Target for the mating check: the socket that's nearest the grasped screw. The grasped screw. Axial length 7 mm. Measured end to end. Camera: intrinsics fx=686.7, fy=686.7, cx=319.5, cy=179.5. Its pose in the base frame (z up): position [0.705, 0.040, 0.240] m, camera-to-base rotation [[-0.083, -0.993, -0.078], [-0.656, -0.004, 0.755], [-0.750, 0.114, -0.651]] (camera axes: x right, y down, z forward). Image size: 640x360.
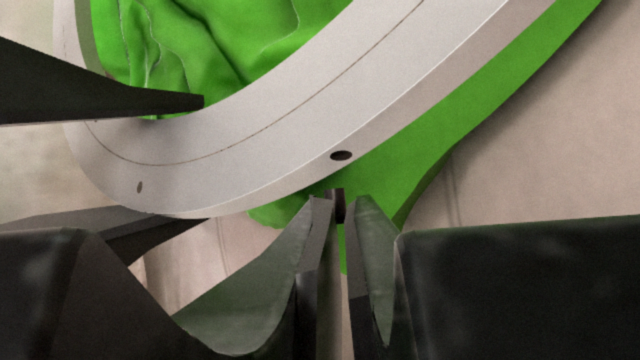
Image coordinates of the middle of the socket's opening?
(341, 155)
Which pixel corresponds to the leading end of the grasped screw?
(333, 189)
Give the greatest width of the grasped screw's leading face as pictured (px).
21
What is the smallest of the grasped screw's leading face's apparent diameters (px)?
1
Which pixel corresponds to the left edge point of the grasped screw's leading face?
(323, 190)
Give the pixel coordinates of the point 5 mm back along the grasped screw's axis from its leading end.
(336, 213)
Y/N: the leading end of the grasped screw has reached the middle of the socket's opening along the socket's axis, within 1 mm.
no
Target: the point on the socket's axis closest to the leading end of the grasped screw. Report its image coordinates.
(343, 177)
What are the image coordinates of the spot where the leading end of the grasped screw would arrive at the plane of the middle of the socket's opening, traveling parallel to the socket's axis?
(331, 168)
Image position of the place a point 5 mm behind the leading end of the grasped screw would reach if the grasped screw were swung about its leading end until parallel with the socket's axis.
(335, 212)
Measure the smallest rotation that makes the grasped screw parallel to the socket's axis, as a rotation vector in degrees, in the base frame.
[-1, 15, 15]
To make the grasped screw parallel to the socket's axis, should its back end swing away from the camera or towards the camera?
towards
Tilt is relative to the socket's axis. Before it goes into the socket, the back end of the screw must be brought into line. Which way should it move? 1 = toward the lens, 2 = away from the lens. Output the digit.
1
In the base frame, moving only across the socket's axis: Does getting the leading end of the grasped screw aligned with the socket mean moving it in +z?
yes
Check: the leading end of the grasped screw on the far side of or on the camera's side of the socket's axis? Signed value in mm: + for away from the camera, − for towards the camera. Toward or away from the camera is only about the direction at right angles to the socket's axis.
5.3
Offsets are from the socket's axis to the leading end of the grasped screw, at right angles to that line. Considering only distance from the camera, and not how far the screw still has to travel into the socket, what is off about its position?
It is too far from the camera
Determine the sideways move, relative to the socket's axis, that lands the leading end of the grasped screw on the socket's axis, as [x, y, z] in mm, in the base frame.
[2.6, -4.8, 1.6]
